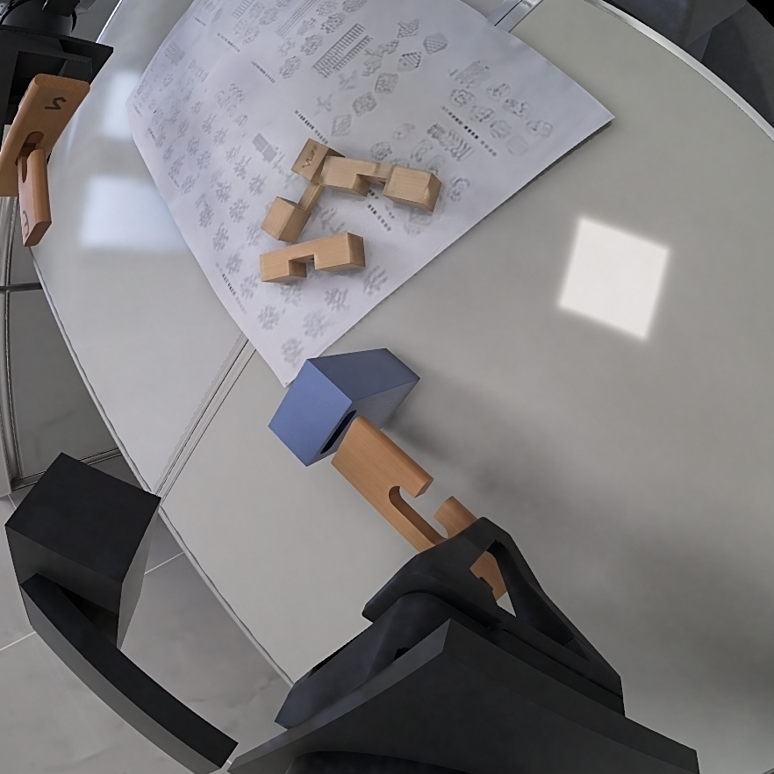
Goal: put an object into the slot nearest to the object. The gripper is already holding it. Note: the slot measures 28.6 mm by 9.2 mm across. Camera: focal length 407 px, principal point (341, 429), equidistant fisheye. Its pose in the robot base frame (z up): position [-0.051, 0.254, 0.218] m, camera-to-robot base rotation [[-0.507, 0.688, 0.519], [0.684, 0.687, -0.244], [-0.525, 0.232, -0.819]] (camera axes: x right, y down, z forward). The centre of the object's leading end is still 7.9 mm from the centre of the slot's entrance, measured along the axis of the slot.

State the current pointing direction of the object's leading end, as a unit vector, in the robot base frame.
[0.14, -0.97, -0.18]
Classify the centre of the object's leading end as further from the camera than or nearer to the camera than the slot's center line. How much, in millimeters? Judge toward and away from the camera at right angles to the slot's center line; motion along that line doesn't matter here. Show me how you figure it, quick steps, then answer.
Leading end at (347, 440), slot at (337, 432)
Gap along the axis ≈ 7.9 mm
Pushed straight in, it lands at (335, 428)
Its miss has a component of 4.6 px nearer to the camera
Scale that way ≈ 0.56 px/mm
Offset = 4.6 / 0.56 = 8.2 mm
=> nearer, 8.2 mm
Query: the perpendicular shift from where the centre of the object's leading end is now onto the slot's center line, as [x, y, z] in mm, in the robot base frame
[4.9, 0.1, -6.6]
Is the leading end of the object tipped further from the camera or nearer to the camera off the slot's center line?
further
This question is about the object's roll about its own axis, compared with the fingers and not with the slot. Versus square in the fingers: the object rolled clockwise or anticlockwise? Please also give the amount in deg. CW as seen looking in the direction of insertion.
anticlockwise, 1°
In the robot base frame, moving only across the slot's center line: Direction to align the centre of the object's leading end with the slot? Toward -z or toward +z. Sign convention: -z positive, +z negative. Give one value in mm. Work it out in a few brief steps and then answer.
Move toward the bottom of the picture ≈ 0.5 mm, along [0.84, 0.01, 0.54]
Move further from the camera ≈ 8.2 mm, along [0.54, 0.01, -0.84]
z: 0.5 × 0.54 + 8.2 × -0.84 = -6.6 mm
=> 6.6
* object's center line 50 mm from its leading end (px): (429, 519)
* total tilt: 13°
